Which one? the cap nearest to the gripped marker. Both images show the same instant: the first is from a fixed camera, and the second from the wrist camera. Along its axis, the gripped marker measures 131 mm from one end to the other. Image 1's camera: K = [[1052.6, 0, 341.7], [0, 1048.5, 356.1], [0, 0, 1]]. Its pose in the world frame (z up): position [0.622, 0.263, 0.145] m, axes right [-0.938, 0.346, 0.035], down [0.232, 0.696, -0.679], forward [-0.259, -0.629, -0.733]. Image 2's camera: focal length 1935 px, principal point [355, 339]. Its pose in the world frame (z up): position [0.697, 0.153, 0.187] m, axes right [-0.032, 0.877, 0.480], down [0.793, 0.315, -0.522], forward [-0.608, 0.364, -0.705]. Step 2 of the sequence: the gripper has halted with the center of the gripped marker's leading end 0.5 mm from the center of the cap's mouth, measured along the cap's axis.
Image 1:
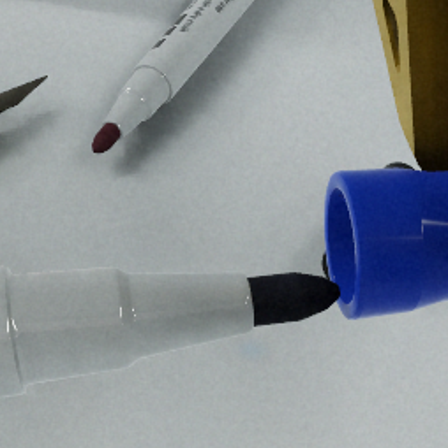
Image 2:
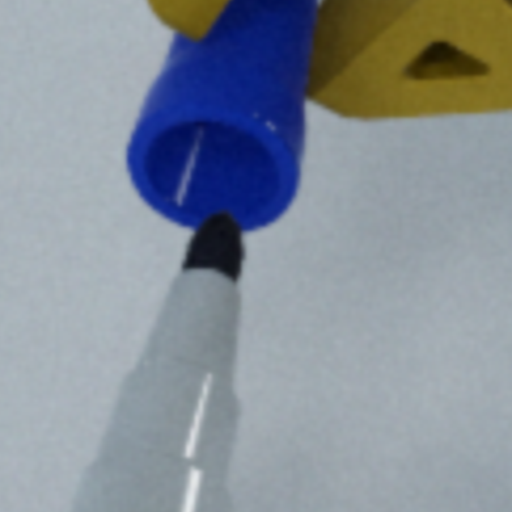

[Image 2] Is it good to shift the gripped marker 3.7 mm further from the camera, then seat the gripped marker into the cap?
Not yet. That move goes the wrong way. Shift the gripped marker 3.7 mm nearer to the camera. Then guide it straight in.
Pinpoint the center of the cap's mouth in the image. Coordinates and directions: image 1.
[340, 246]
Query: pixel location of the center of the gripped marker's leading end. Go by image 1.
[339, 291]
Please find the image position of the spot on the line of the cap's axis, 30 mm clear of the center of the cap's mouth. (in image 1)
[4, 279]
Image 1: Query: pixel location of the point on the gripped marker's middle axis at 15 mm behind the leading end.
[177, 310]
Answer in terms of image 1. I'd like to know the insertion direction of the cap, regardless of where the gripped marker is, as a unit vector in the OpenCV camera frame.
[0.97, -0.12, 0.21]
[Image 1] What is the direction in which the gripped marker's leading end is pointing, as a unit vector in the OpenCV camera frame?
[0.97, -0.13, 0.20]
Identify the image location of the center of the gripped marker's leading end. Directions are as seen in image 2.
[224, 215]
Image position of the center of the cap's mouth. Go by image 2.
[211, 173]
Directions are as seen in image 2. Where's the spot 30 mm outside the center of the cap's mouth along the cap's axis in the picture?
[139, 463]
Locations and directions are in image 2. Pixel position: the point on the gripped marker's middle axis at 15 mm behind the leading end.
[191, 352]
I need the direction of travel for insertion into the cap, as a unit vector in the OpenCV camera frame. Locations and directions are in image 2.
[0.11, -0.73, 0.68]
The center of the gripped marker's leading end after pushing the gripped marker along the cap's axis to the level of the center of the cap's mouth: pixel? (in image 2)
[225, 211]
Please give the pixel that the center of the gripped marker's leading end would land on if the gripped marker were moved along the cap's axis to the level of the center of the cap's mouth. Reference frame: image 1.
[344, 290]
